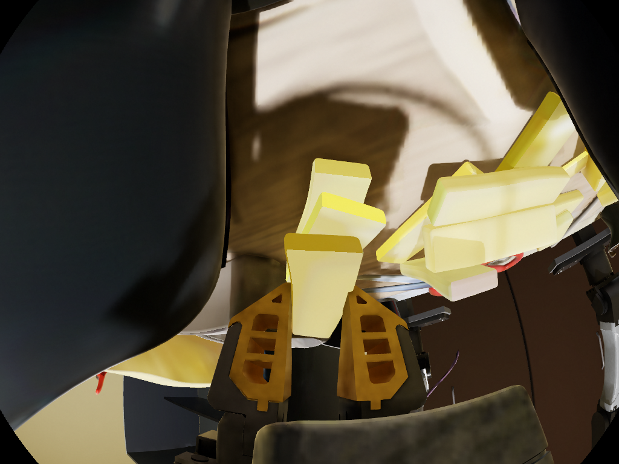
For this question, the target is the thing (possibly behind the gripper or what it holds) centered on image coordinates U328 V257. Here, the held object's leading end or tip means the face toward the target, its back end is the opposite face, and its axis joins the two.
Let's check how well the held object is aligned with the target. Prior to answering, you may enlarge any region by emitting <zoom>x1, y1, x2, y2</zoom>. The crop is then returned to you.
<zoom>240, 170, 460, 390</zoom>
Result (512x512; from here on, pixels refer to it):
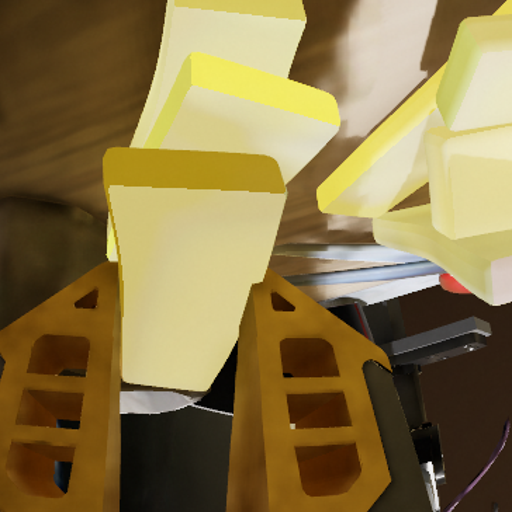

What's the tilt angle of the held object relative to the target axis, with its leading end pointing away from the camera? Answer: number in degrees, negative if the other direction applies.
13

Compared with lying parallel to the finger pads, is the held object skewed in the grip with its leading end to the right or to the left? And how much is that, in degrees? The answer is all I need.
left, 1 degree

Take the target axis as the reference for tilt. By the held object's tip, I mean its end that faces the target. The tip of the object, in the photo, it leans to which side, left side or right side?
right

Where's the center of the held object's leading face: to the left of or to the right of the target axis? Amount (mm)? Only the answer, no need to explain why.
left, 7.8 mm

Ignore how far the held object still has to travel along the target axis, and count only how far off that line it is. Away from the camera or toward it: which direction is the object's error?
Away from the camera.

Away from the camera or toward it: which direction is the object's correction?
Toward the camera.
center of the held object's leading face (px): (179, 287)
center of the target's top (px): (205, 204)
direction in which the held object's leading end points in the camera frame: [0.01, -0.72, 0.70]
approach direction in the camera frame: [-0.07, -0.85, 0.52]
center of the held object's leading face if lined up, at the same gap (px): (211, 255)
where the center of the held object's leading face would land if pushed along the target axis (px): (175, 242)
